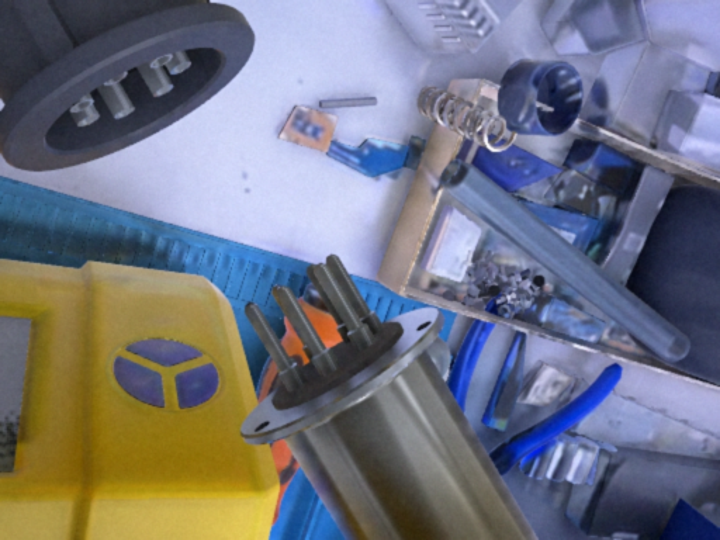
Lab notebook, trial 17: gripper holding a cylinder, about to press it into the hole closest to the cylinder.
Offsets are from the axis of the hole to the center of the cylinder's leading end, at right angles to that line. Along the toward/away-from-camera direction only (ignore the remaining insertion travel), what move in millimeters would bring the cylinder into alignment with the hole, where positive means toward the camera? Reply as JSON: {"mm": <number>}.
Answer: {"mm": 6.0}
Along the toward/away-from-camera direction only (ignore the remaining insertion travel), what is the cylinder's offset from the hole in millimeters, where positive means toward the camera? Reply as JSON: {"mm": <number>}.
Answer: {"mm": -6.0}
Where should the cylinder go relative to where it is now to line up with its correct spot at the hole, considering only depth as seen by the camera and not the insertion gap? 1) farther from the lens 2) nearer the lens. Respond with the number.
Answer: 2
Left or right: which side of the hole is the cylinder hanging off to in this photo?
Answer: right
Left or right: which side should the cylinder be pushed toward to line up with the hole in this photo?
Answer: left
